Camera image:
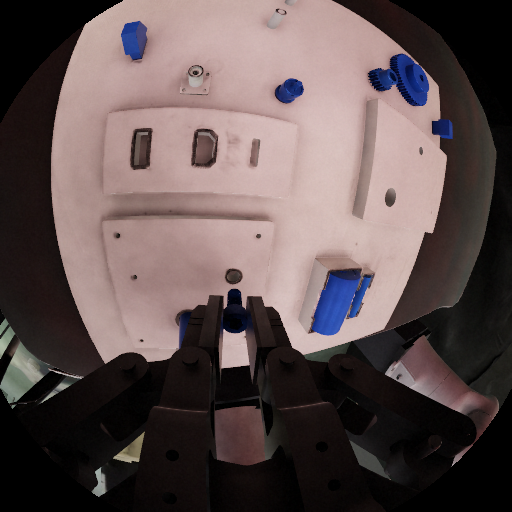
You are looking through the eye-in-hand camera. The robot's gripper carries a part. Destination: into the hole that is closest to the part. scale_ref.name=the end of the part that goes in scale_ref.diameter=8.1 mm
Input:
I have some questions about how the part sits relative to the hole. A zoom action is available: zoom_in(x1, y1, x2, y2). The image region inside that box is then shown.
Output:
zoom_in(190, 240, 290, 340)
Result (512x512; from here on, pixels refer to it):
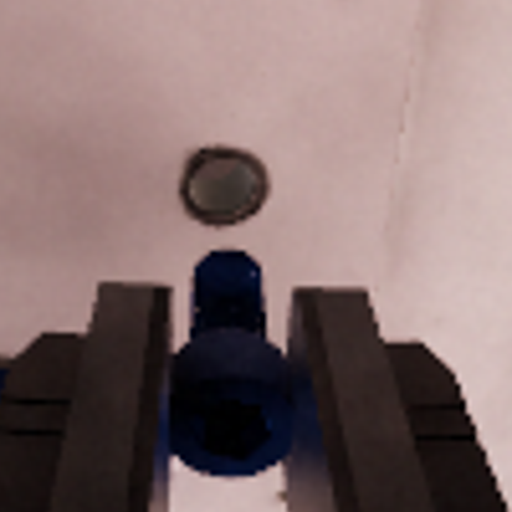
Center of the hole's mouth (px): (222, 187)
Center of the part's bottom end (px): (227, 276)
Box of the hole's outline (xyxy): [190, 157, 255, 215]
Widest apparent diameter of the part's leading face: 71 px
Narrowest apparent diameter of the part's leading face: 60 px
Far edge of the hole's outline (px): (231, 214)
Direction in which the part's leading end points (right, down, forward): [-0.11, -0.34, 0.93]
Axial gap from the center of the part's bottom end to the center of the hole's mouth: 20 mm
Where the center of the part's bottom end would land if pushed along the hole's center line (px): (200, 190)
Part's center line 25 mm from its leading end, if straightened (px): (274, 422)
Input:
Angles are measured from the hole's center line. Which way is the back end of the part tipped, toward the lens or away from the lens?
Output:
Toward the lens
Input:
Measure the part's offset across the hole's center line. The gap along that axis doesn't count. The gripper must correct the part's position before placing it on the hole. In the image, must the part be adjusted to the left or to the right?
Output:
To the right
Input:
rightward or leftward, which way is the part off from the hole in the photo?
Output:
leftward
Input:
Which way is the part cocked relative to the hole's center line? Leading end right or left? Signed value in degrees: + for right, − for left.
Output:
8
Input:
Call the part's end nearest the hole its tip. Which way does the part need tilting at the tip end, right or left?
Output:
Left
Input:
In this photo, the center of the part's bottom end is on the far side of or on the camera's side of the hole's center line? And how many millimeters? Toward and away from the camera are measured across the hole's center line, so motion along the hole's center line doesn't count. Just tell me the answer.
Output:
Camera's side, 1 mm
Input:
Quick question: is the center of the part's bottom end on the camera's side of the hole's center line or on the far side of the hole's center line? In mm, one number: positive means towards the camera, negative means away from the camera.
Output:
1
